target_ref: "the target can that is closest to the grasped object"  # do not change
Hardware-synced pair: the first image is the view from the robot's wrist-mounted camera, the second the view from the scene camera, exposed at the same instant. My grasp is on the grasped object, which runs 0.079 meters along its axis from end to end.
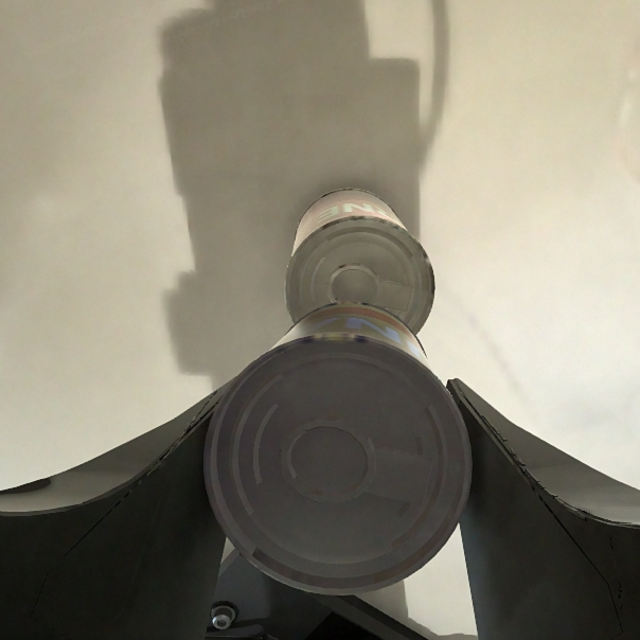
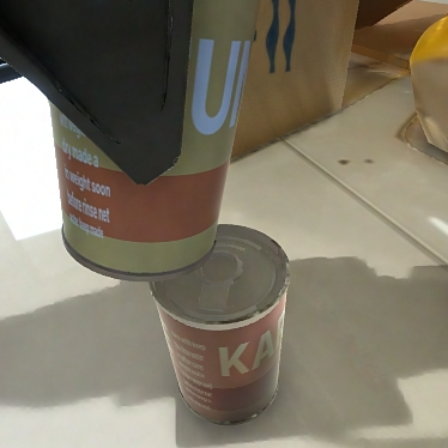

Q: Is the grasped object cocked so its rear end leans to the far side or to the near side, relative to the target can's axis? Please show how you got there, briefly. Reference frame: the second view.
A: If it were straight, the grasped object would be seen about 53° from end-on
It's seen about 56° from end-on
Its rear end leans 56 - 53 = 3° to the far side, so its leading end points to the near side
Answer: far side
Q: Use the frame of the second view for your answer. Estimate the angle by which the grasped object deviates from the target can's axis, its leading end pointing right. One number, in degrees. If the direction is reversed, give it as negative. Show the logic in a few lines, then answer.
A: Leading end at (142, 233)
10 mm back along its center line: (143, 208)
If it were straight, that would be at (136, 210)
The difference has a component of 7.1 px right
At about 2.95 px/mm, that's 7.1 / 2.95 = 2.4 mm
Its rear end leans asin(2.4 / 10) = 14° that way, so its leading end points left
Answer: -14
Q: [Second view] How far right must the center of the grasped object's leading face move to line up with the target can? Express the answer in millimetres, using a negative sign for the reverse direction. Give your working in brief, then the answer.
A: Leading end at (142, 233), target can at (218, 266)
Gap along the axis ≈ 16.0 mm
Pushed straight on, it lands at (150, 265)
Its miss has a component of 66.5 px left
Scale that way ≈ 2.6 px/mm
Offset = 66.5 / 2.6 = 25.6 mm
Answer: +25.6
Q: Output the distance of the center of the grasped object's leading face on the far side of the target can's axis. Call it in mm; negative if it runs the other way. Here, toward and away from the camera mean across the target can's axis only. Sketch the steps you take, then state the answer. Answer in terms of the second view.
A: The second view: leading end at (142, 233), target can at (218, 266)
The first view: leading end at (350, 379), target can at (360, 291)
Let g be the gap along the axis, d the offset away from the second view's camera, and s the offset to the right in the second view
s ≈ -25.5 mm
In the second view it looks 14.2 mm out along the axis: 0.72 g + 0.69 d + 0.09 s = 14.2
In the first view it looks -10.1 mm across the axis (right is positive): -0.99 d + 0.11 s = -10.1
Solving: g = 15.8 mm, d = 7.4 mm
Answer: +7.4
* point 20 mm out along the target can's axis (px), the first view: (364, 309)
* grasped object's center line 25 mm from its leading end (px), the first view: (347, 397)
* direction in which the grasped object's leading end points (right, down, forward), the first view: [0.03, -0.08, 1.00]
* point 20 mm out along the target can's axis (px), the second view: (214, 224)
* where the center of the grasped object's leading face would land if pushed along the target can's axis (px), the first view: (348, 360)
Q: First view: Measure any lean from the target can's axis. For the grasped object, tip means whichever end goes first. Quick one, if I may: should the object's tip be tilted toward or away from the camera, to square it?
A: Toward
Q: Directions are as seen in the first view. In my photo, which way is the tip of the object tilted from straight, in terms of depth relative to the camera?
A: Away from the camera
